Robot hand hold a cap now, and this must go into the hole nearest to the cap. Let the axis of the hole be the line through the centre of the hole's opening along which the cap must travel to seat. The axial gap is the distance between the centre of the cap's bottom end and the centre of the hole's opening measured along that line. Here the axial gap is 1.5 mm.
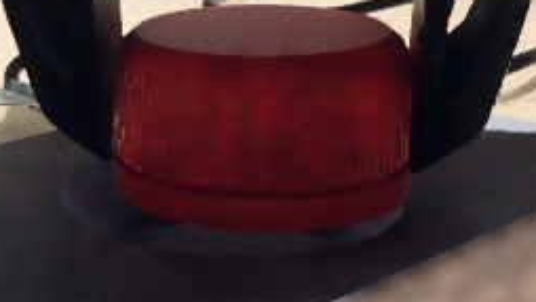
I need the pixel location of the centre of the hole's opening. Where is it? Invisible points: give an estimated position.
[226, 193]
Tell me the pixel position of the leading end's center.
[257, 181]
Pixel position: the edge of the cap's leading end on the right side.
[408, 185]
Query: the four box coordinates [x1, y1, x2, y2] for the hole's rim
[59, 145, 403, 255]
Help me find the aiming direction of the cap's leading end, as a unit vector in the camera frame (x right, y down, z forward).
[0.05, 0.97, 0.24]
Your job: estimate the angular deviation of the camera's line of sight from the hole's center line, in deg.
71
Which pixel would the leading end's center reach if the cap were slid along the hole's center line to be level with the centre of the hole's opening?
[257, 194]
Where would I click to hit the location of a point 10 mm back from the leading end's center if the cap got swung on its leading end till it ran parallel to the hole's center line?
[259, 92]
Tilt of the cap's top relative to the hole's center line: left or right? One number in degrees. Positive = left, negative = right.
0
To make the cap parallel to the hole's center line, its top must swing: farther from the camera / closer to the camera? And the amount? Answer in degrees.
0 deg
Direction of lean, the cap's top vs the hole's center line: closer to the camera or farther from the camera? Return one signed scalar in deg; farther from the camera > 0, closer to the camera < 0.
0
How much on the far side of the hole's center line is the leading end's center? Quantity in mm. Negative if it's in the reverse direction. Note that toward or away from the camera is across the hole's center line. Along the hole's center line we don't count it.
-0.2
